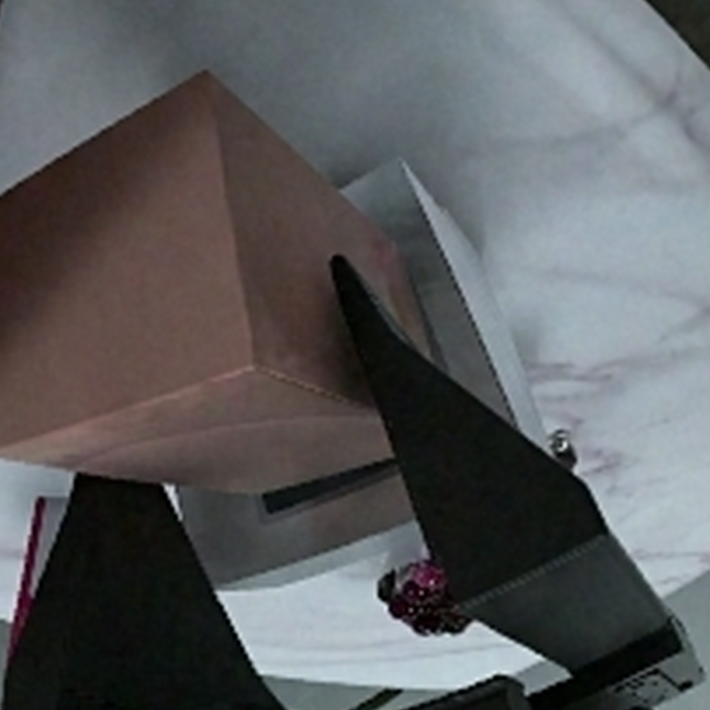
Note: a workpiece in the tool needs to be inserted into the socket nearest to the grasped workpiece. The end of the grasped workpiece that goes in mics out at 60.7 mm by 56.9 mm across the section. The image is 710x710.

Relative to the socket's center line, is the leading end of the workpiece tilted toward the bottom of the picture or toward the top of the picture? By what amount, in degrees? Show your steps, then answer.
Leading end at [330, 374]
50 mm back along its center line: [234, 333]
If it were straight, that would be at [233, 327]
The difference has a component of 4.9 px toward the bottom of the picture
At about 4.38 px/mm, that's 4.9 / 4.38 = 1.1 mm
Its back end leans asin(1.1 / 50) = 1° that way, so its leading end points toward the top of the picture
Answer: 1 deg up

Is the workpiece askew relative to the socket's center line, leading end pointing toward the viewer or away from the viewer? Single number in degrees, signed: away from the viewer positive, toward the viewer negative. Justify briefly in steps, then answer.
Leading end at [330, 374]
50 mm back along its center line: [234, 333]
If it were straight, that would be at [233, 327]
The difference has a component of 4.2 px toward the viewer
At about 3.45 px/mm, that's 4.2 / 3.45 = 1.2 mm
Its back end leans asin(1.2 / 50) = 1° that way, so its leading end points away from the viewer
Answer: +1

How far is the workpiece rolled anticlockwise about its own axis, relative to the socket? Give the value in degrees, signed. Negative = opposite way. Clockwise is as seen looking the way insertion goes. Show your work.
Across its leading end, its midline runs from [311, 287] to [350, 470]
Matched to the socket, that would run from [302, 291] to [360, 466]
So it's rolled about 6° clockwise
Answer: -6

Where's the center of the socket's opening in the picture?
[331, 386]

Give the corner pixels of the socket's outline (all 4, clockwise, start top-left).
[224, 343], [392, 255], [463, 435], [267, 515]

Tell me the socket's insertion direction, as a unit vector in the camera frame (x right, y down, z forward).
[0.52, 0.40, 0.75]

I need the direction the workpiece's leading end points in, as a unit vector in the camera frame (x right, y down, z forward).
[0.51, 0.37, 0.77]

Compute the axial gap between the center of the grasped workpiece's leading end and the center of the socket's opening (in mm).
2.5

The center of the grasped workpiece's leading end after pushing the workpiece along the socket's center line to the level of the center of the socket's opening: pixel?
[334, 376]

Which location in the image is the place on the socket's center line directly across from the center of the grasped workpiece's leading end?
[327, 384]
